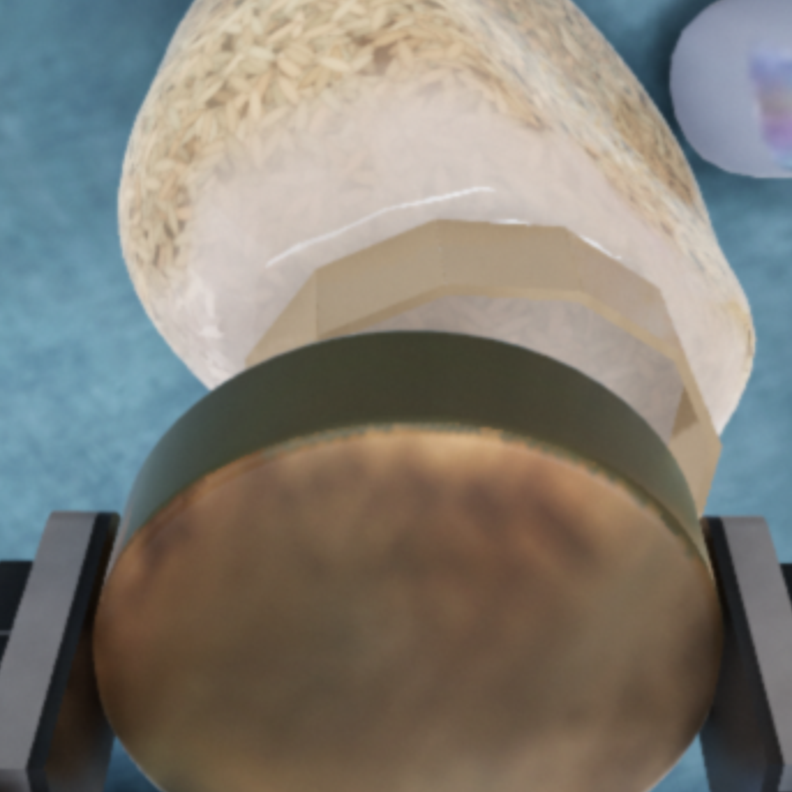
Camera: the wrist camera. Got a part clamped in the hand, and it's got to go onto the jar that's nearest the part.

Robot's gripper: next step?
Tilt the part's tail end 4° right and 3° to the far side, pivoting on its leading end. Move the part 9.1 mm right. Then guide it straight on.
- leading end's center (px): x=413, y=568
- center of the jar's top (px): x=481, y=487
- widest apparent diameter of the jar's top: 485 px
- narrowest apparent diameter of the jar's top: 367 px
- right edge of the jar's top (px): x=718, y=456
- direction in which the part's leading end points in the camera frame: [-0.06, -0.56, 0.83]
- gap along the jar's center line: 11.7 mm
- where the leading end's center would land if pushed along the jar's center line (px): x=407, y=501
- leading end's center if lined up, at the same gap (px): x=491, y=554
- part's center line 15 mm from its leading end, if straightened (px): x=422, y=666
